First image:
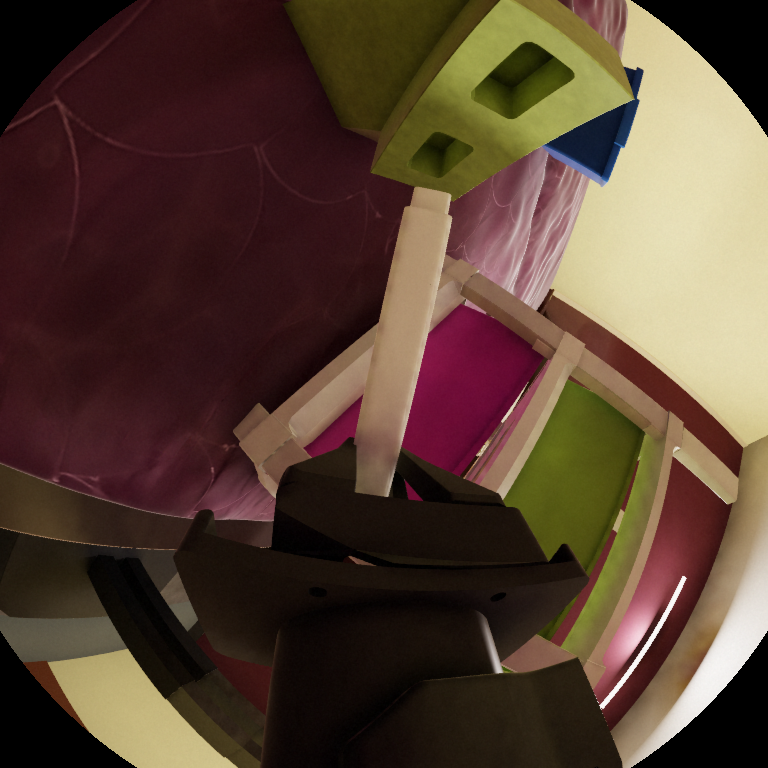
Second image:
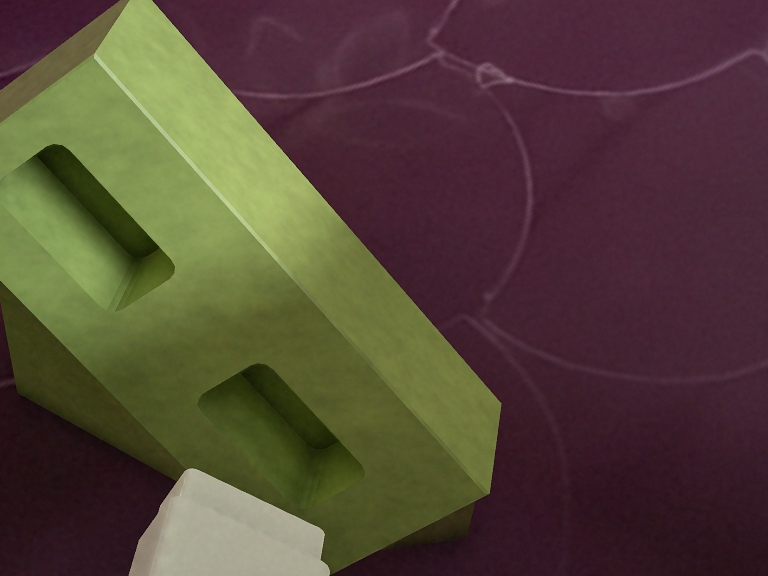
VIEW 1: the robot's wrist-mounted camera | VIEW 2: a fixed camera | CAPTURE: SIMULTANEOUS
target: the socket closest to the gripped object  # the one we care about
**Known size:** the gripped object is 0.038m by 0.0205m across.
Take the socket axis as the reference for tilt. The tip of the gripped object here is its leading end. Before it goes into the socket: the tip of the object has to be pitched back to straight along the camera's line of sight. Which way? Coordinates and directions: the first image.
Away from the lens

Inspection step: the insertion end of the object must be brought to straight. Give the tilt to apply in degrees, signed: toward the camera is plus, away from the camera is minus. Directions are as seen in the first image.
-4°

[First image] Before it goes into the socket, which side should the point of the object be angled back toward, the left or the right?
It should be angled back toward the left.

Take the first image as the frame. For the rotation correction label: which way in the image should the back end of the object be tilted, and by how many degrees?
Right, 2°

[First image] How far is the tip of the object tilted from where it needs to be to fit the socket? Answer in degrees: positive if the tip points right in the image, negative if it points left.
+2°

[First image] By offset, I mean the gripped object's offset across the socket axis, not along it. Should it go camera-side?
No.

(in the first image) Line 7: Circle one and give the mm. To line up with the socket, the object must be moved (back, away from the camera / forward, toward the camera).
Back, away from the camera, 3.2 mm

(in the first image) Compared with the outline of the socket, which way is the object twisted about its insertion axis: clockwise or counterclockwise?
It's twisted counterclockwise.

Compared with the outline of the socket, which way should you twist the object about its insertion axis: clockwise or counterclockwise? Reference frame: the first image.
Twist it clockwise.
